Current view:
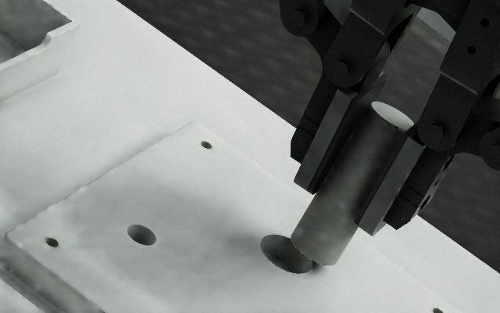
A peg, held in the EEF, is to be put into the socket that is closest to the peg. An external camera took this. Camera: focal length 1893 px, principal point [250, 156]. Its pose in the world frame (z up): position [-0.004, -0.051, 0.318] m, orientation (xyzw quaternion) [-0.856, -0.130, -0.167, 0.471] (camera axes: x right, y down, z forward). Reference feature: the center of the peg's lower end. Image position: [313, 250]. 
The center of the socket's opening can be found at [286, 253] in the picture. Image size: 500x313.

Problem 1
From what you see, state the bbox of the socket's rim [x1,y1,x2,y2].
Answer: [260, 234, 312, 273]

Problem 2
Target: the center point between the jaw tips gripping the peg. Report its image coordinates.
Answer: [355, 180]

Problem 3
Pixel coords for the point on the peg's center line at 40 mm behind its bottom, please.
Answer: [378, 141]

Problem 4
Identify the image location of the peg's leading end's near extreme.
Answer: [308, 259]

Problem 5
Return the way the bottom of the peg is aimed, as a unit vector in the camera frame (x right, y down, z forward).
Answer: [-0.47, 0.81, 0.34]

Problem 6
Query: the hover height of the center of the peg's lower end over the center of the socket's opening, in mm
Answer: 3.8 mm

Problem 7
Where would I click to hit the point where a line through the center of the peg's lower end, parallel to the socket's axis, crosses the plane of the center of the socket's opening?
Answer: [307, 259]

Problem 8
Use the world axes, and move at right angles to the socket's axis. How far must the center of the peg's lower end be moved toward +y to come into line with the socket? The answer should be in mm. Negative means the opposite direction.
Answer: -1.2

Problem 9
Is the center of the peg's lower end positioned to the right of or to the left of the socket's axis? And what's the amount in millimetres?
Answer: Right, 6.4 mm

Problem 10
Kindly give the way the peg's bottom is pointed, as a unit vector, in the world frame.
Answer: [-0.06, -0.16, -0.98]

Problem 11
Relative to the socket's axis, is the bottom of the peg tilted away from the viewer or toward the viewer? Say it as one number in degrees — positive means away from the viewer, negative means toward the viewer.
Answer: -10

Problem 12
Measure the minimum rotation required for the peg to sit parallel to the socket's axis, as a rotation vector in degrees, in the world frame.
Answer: [9, -4, 0]

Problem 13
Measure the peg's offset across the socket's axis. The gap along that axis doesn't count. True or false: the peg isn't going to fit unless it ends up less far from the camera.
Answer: True

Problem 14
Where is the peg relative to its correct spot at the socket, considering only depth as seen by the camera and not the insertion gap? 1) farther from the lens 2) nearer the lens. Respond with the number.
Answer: 1
